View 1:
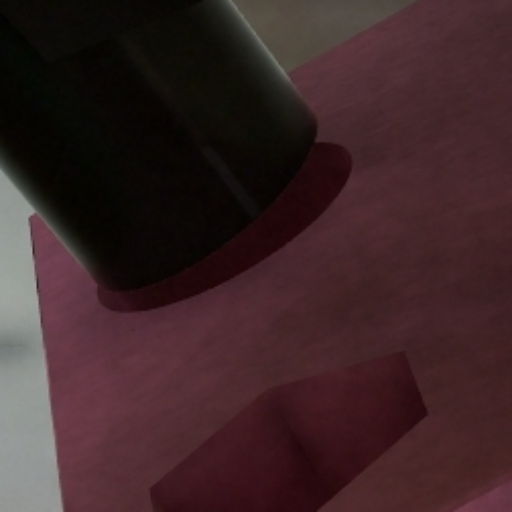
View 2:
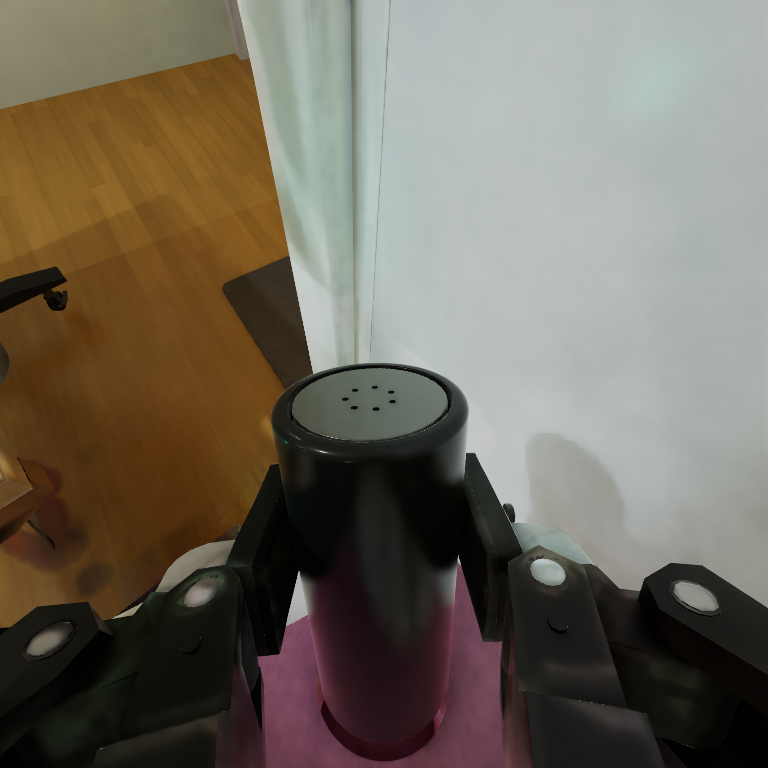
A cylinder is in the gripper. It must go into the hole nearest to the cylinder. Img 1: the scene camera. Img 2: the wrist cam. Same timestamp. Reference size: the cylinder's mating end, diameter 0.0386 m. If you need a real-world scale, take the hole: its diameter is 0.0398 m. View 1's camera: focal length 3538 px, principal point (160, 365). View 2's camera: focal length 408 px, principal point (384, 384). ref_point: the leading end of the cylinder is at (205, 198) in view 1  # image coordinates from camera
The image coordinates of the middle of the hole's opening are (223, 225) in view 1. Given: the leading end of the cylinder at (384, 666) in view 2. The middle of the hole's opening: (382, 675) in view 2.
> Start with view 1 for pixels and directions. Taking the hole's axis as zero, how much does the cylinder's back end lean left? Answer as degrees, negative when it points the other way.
7

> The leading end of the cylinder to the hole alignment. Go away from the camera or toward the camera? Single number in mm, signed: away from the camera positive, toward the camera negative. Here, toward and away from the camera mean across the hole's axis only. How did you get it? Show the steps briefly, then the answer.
View 1: leading end at (205, 198), hole at (223, 225)
View 2: leading end at (384, 666), hole at (382, 675)
Let g be the gap along the axis, d the offset away from view 1's camera, and s the offset to the right in view 1
s ≈ -0.2 mm
In view 1 it looks 4.5 mm out along the axis: 0.94 g + 0.33 d = 4.5
In view 2 it looks 0.2 mm across the axis (right is positive): 0.7 d + 0.71 s = 0.2
Solving: g = 4.6 mm, d = 0.5 mm
So: -0.5

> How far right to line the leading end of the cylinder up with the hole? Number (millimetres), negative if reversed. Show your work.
Leading end at (205, 198), hole at (223, 225)
Gap along the axis ≈ 4.6 mm
Pushed straight in, it lands at (221, 225)
Its miss has a component of 1.8 px left
Scale that way ≈ 7.32 px/mm
Offset = 1.8 / 7.32 = 0.2 mm
So: 0.2
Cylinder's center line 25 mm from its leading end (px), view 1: (96, 60)
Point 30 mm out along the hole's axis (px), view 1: (115, 43)
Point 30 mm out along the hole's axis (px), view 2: (389, 618)
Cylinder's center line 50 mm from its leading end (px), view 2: (377, 542)
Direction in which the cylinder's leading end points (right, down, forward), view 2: [0.03, 0.90, 0.42]
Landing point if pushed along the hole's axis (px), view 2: (383, 674)

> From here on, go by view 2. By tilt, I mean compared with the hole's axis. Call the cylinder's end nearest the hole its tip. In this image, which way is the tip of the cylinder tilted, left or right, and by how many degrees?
Right, 6 degrees

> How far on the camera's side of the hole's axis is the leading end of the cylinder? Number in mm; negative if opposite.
-0.6
